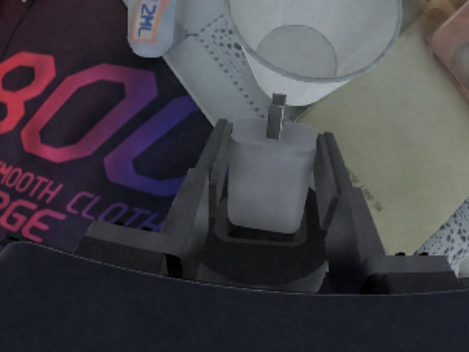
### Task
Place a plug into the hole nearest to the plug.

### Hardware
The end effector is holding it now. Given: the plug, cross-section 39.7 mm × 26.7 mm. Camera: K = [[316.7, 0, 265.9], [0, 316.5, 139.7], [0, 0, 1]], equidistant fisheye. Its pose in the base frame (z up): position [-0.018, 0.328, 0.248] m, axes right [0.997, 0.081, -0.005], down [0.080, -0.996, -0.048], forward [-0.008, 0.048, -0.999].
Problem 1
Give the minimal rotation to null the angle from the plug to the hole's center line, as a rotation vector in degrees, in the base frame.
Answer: [1, -1, 1]

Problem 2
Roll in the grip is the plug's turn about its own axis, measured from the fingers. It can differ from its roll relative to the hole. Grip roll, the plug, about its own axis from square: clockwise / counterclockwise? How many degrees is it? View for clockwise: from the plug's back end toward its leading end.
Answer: clockwise, 6°

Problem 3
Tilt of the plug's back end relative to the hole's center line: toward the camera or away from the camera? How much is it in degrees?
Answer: away, 1°

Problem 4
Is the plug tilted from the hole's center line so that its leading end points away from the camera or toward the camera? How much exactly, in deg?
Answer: toward, 1°

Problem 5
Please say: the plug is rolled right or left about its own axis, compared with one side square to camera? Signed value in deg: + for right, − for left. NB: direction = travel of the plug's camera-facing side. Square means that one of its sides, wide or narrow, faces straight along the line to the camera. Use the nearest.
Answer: -3

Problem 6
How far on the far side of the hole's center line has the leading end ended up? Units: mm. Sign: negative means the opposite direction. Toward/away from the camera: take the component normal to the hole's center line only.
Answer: -2

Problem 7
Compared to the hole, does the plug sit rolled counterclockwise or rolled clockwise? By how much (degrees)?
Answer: clockwise, 5°

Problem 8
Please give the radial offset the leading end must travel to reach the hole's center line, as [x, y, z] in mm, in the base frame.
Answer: [-1.8, 1.1, -1.5]

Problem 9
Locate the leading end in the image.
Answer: (265,214)

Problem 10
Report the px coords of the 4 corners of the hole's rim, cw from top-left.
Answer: (227,198), (299,203), (300,242), (219,236)

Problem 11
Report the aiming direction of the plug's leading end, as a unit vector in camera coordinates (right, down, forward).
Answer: [-0.08, 0.85, 0.52]

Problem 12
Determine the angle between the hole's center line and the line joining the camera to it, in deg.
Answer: 43°

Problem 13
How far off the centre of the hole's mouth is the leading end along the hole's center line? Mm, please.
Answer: 6 mm

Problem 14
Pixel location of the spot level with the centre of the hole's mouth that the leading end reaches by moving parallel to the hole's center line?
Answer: (264,222)
